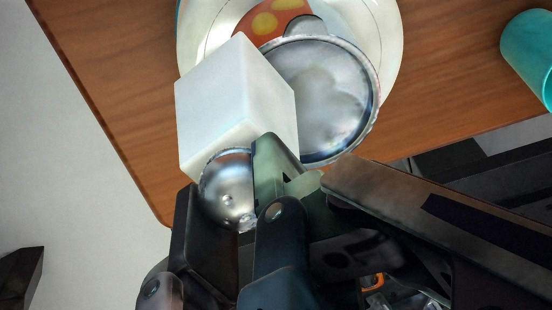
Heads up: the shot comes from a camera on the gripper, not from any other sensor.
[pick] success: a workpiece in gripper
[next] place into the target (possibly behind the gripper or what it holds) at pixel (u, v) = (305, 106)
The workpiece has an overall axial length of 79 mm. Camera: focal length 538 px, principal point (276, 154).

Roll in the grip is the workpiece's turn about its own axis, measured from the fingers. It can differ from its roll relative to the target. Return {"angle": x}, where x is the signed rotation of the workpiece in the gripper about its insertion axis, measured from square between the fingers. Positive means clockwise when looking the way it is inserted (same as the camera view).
{"angle": -2}
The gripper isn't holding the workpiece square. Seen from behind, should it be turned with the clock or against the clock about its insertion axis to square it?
It should be turned with the clock.
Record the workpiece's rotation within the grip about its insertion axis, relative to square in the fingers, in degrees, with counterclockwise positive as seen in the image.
+2°
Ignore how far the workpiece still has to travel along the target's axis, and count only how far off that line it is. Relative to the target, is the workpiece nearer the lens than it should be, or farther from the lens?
Nearer
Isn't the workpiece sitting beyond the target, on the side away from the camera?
No
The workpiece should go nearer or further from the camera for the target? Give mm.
Further, 15 mm.
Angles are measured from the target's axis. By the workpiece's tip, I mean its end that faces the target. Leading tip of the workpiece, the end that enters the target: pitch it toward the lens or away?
Away
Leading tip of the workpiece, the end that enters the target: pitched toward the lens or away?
Toward the lens
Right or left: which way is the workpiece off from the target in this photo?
It's off to the left.
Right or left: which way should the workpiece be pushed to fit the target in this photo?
It should be pushed to the right.
